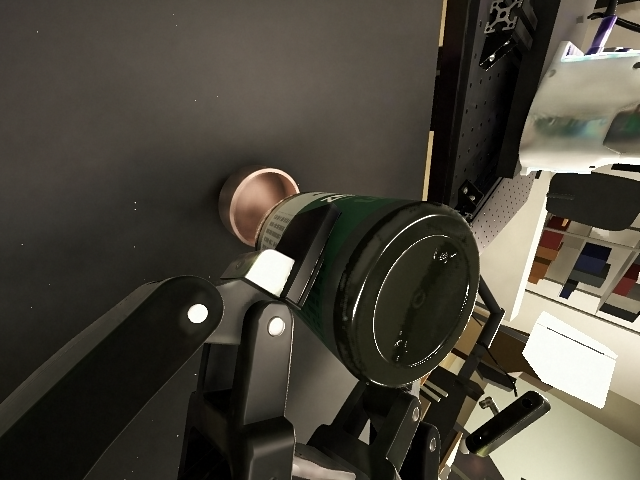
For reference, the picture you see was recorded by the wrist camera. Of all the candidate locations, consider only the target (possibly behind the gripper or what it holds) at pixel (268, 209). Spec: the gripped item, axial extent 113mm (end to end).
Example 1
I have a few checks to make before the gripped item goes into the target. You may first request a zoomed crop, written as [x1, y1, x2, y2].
[120, 30, 510, 420]
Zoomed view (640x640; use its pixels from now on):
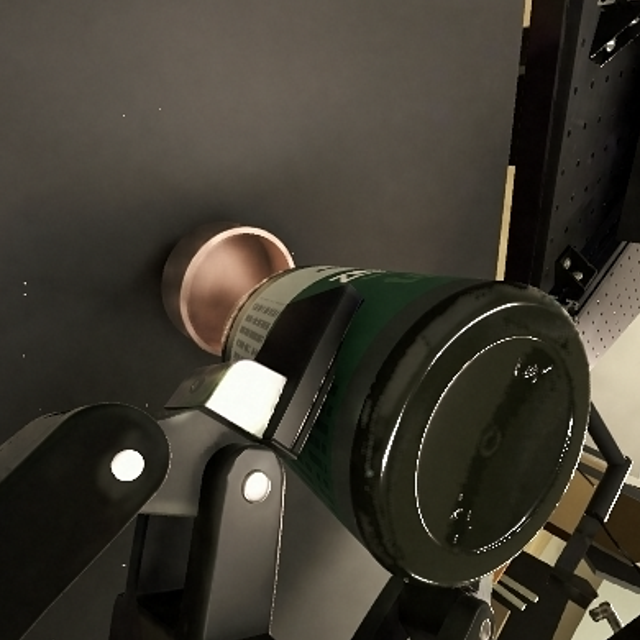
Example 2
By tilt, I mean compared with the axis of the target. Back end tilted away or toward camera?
toward
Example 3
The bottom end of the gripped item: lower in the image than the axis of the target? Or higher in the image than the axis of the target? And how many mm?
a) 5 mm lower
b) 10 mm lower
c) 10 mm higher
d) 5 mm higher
b
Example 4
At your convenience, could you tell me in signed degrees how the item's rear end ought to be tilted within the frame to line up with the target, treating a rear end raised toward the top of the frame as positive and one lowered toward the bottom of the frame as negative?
-2°
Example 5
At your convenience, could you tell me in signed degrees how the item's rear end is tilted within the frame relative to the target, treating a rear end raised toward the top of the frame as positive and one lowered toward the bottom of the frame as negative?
+2°
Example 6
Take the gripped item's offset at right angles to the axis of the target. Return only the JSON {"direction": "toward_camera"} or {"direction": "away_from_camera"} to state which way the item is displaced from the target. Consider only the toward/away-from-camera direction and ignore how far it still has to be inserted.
{"direction": "away_from_camera"}
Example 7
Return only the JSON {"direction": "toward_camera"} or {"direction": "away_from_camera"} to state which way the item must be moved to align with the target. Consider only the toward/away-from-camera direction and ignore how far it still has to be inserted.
{"direction": "toward_camera"}
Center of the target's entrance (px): [244, 295]
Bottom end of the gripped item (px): [277, 339]
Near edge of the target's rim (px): [193, 267]
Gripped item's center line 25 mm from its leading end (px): [303, 352]
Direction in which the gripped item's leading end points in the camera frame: [-0.49, -0.19, 0.85]
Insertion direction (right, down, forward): [-0.67, -0.33, 0.67]
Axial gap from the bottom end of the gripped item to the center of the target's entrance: 9 mm
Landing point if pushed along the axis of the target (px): [265, 333]
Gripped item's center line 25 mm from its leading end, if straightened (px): [316, 360]
